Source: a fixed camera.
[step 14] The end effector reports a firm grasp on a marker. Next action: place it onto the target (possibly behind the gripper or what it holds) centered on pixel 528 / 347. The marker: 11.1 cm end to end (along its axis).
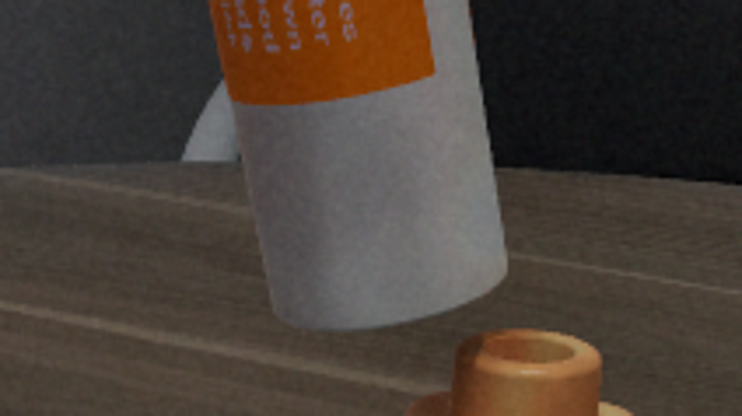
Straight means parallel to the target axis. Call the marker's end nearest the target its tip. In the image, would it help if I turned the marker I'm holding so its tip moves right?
No
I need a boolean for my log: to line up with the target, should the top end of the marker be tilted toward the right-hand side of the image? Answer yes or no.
yes
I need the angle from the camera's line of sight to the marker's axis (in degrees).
72°
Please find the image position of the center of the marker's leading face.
[390, 290]
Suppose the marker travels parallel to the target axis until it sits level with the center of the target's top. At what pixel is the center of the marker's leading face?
[388, 335]
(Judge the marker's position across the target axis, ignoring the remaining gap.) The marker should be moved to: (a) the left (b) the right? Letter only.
b
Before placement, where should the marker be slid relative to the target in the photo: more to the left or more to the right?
It should be slid more to the right.
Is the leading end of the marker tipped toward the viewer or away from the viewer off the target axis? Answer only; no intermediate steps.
away
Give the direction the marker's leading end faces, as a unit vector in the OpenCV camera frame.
[0.18, 0.88, 0.44]
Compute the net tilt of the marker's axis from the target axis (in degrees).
13°
